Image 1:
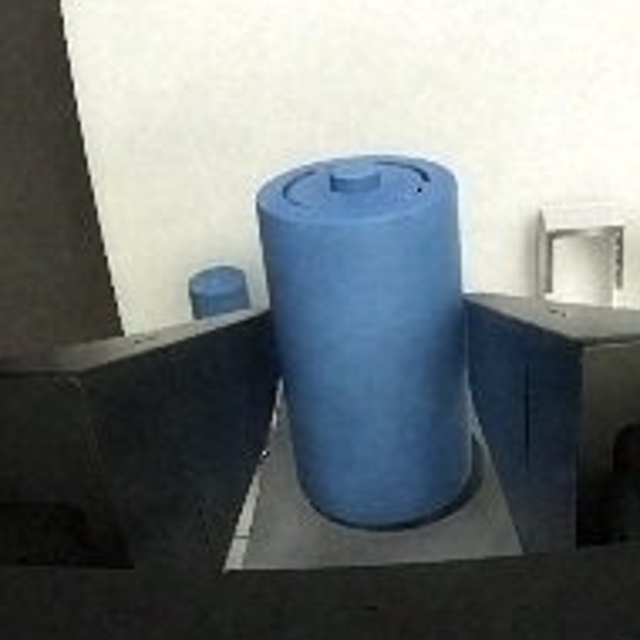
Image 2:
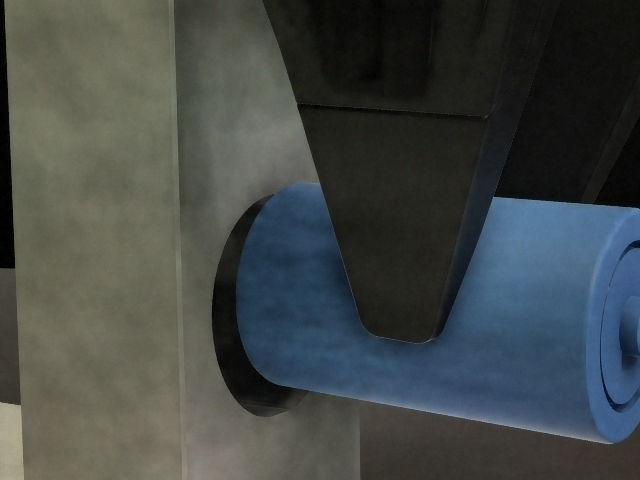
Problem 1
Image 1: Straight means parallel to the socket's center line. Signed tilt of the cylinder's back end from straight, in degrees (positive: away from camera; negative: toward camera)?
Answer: +3°
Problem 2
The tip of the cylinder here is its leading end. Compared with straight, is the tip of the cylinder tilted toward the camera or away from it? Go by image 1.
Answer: The tip is tilted 3° toward the camera.
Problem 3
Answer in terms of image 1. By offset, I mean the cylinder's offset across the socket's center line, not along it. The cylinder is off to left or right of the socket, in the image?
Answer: Left
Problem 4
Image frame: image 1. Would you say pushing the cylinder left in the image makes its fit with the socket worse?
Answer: Yes
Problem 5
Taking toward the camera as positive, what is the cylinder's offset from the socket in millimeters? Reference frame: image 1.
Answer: 3 mm
